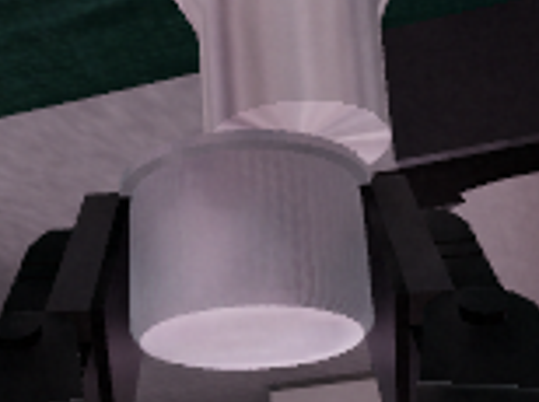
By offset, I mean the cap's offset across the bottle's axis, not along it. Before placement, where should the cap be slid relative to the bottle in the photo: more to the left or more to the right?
It should be slid more to the right.
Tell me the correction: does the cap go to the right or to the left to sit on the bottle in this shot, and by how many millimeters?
To the right, 7.8 millimeters
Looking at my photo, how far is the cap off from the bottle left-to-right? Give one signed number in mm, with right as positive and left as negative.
-7.8 mm
